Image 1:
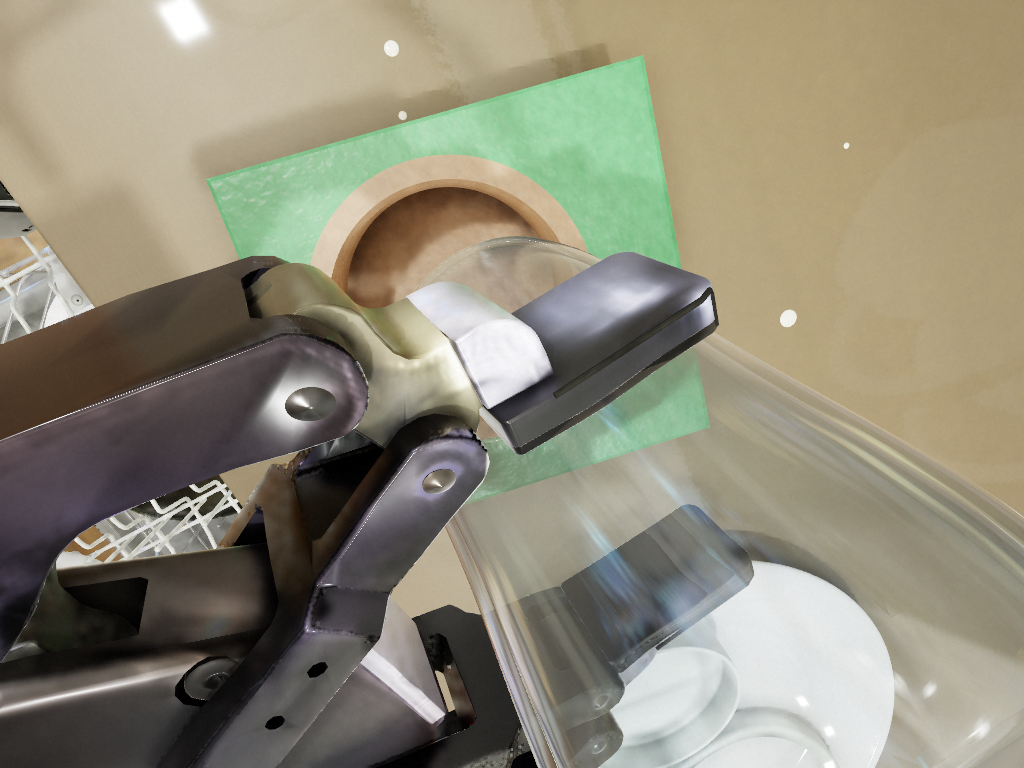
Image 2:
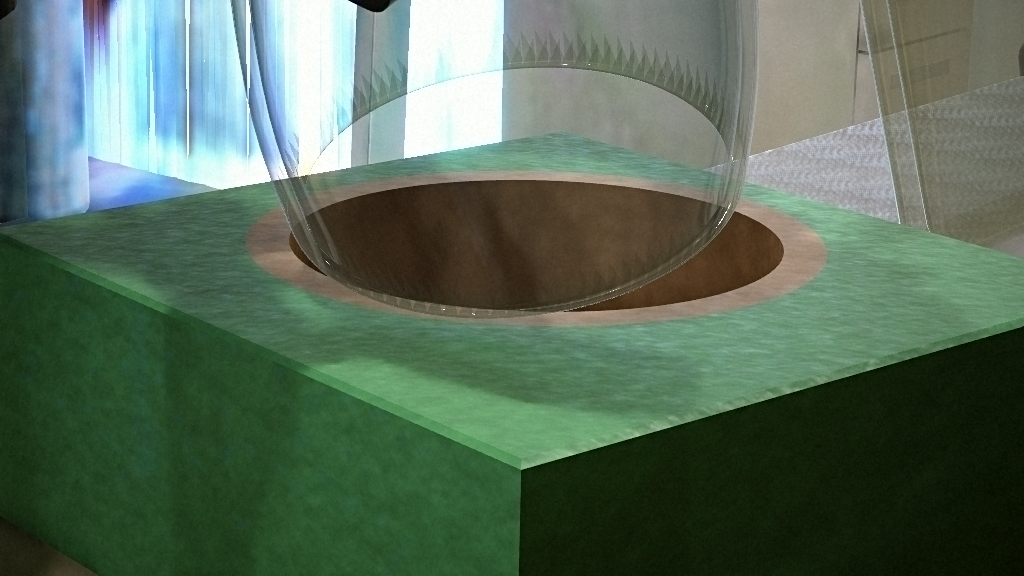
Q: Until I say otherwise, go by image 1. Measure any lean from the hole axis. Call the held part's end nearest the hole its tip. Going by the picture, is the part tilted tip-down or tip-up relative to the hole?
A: tip-up
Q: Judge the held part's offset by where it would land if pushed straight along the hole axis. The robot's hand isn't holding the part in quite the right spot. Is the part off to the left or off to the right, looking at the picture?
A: It's off to the right.
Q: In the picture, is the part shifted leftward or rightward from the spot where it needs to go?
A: It's shifted rightward.
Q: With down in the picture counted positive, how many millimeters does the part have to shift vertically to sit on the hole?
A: -9.3 mm
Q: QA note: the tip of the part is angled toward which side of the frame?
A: Left
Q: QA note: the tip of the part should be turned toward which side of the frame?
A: Right
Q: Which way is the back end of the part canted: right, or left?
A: It's canted right.
